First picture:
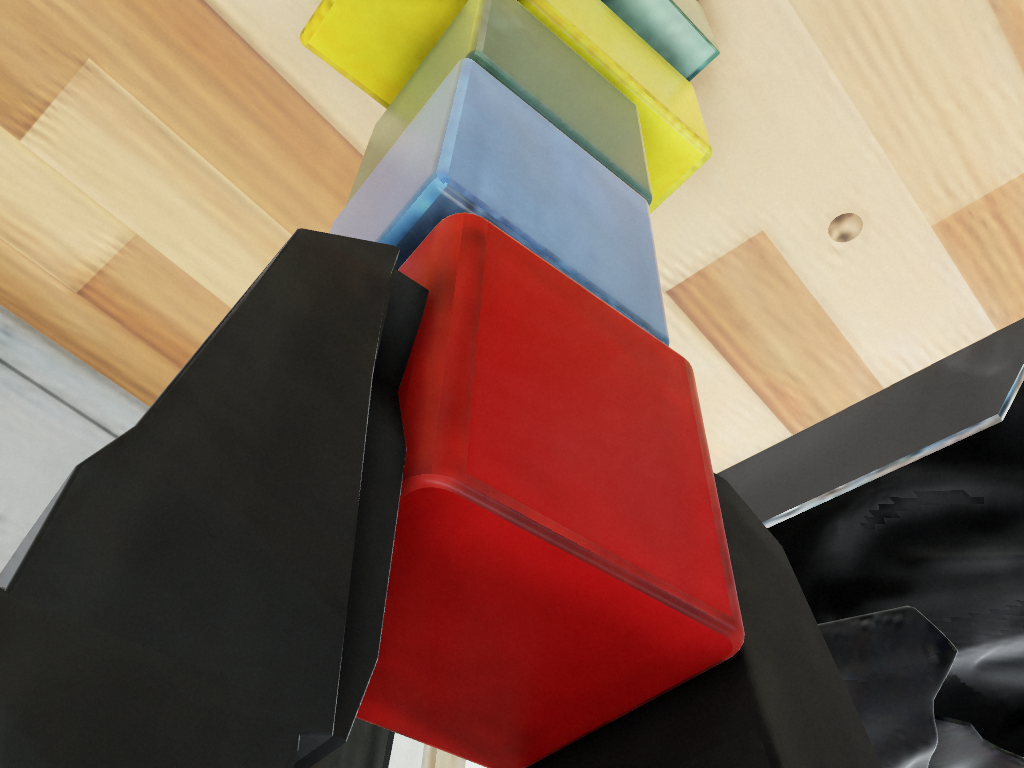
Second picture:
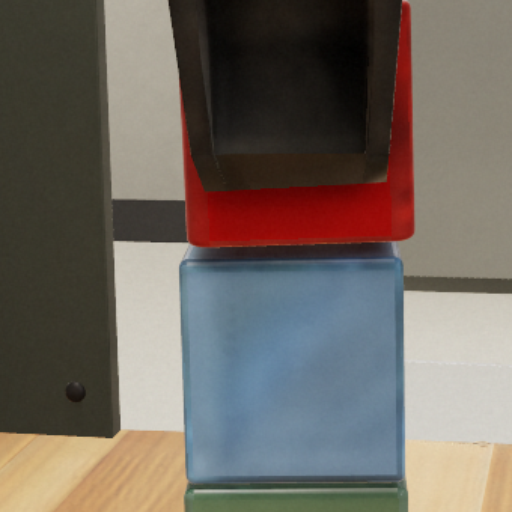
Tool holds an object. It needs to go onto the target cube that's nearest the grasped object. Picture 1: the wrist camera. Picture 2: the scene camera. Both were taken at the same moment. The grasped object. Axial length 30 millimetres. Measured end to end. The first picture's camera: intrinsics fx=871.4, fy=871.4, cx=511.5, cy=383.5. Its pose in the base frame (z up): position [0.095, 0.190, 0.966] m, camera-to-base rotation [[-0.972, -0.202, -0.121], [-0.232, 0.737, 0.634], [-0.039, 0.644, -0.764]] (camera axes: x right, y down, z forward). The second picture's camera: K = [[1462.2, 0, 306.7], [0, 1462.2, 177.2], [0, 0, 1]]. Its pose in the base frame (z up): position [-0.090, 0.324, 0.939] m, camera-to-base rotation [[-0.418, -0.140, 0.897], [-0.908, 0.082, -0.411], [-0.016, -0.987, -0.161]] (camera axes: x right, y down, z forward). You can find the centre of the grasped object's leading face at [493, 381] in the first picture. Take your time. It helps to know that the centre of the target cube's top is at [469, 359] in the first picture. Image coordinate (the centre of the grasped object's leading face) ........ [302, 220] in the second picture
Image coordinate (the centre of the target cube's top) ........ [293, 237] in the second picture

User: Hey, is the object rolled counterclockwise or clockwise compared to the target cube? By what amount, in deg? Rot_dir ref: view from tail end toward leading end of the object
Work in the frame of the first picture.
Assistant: 1° counterclockwise
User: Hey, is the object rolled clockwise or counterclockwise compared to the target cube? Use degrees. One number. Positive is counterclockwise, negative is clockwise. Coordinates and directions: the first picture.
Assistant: 1
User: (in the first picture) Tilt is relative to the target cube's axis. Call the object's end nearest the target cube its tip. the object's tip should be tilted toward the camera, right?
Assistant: no
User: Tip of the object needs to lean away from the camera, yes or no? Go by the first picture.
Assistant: Yes
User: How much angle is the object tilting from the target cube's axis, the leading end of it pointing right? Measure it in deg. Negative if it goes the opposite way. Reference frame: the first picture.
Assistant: -1
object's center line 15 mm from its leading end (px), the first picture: [484, 497]
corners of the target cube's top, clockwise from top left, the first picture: [436, 171], [676, 349], [493, 499], [270, 369]
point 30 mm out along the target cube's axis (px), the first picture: [438, 612]
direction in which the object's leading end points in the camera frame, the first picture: [0.03, -0.67, 0.75]
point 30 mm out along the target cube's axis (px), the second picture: [289, 16]
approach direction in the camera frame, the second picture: [0.02, 0.99, 0.16]
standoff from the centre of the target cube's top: 2.7 mm
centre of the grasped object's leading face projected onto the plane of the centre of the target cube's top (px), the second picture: [302, 240]
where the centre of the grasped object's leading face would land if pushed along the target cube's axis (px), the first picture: [494, 364]
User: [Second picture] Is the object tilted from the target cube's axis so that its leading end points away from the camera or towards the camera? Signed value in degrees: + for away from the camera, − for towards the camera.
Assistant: 1
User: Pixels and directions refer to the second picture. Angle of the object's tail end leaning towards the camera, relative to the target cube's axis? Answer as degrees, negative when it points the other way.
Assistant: 1
